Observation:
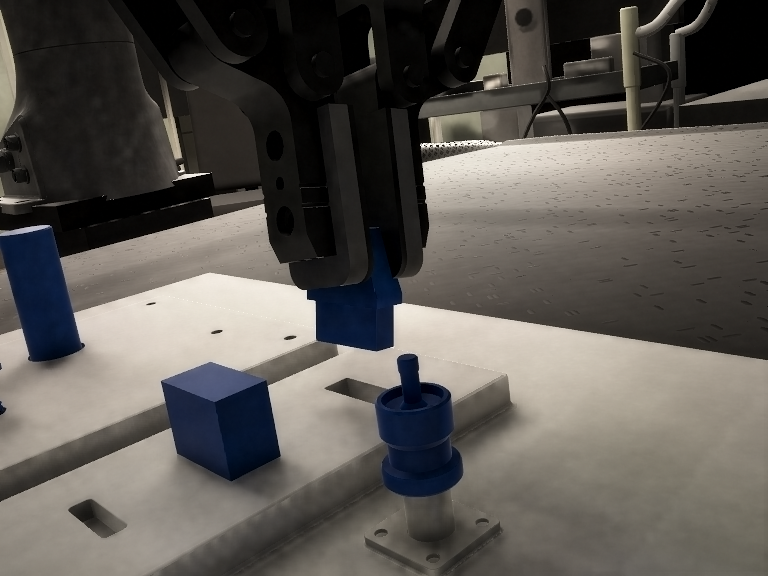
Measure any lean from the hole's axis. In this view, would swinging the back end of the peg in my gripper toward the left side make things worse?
No
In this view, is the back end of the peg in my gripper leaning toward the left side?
No
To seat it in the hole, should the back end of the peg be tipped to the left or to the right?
left
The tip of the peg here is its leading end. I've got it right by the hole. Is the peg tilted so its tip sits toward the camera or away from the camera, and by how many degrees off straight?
Tip toward the camera, 6°
